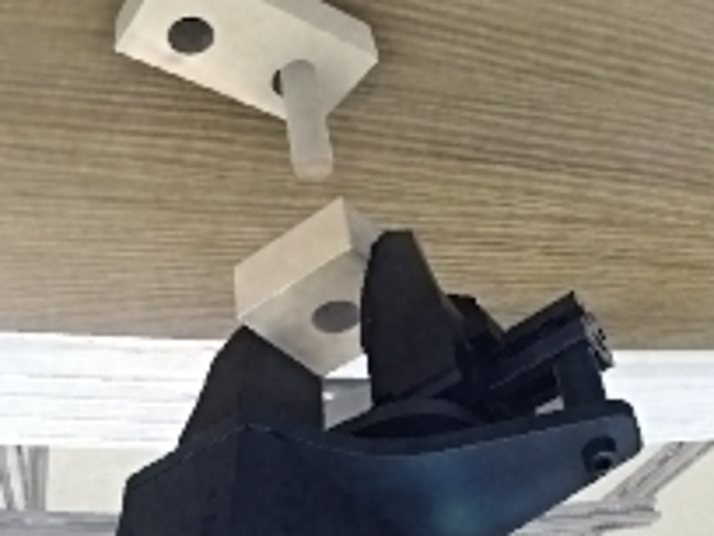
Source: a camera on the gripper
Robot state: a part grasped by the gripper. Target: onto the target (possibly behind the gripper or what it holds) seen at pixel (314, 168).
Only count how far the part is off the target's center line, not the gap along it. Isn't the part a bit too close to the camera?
No
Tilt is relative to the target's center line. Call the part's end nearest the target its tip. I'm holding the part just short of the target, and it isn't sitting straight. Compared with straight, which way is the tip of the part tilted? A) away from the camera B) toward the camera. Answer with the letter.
A
